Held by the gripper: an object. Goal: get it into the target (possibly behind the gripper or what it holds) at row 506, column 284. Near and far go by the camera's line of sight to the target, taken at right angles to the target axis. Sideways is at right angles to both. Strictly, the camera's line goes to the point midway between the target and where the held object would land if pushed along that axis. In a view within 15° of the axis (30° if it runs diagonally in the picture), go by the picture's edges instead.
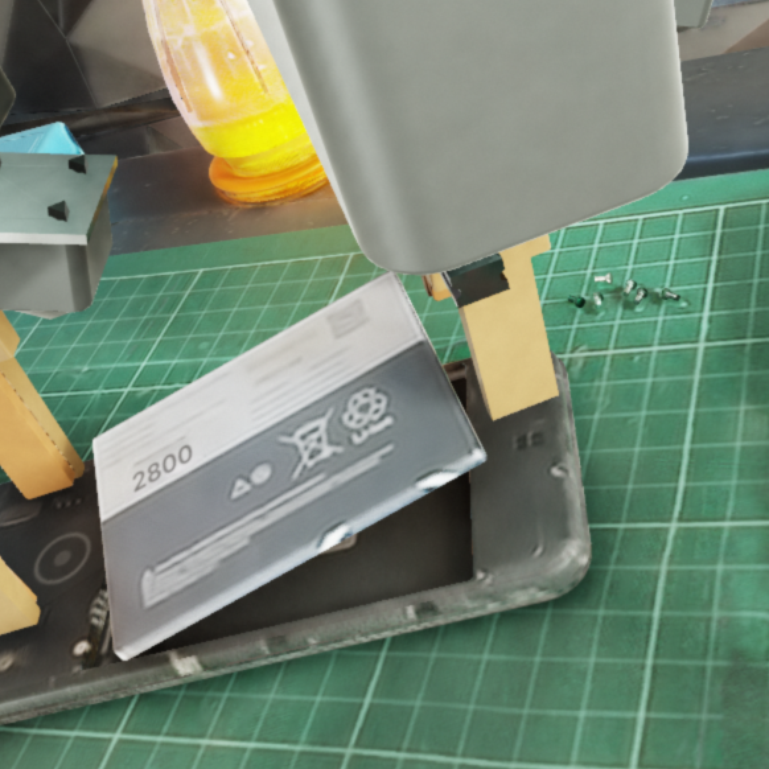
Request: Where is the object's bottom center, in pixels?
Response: (275, 454)
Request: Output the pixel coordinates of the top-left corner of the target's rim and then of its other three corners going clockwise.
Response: (137, 449), (466, 361), (474, 579), (77, 672)
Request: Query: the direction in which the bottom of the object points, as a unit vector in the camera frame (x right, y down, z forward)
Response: [0.43, 0.69, 0.58]
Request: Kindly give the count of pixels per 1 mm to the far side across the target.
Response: 3.1
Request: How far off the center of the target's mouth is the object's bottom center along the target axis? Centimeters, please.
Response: 1.60 cm
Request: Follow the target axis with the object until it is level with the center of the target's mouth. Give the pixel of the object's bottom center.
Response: (306, 509)
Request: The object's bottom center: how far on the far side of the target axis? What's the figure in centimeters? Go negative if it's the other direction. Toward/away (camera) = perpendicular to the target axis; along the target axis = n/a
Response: -0.42
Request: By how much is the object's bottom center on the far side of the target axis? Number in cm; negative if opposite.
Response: -0.42
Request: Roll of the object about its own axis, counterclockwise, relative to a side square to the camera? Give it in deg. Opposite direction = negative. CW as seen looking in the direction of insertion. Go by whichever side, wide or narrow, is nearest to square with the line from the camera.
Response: -17
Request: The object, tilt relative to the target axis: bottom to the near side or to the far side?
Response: Far side
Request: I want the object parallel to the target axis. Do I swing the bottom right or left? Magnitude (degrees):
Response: 8 degrees left
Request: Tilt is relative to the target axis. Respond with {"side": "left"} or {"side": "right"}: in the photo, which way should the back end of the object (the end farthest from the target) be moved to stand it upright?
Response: {"side": "right"}
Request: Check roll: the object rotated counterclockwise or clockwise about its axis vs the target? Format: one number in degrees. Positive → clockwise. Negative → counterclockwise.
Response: -14
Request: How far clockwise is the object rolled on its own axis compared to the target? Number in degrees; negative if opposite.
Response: -14
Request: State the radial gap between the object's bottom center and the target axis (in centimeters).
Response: 0.55
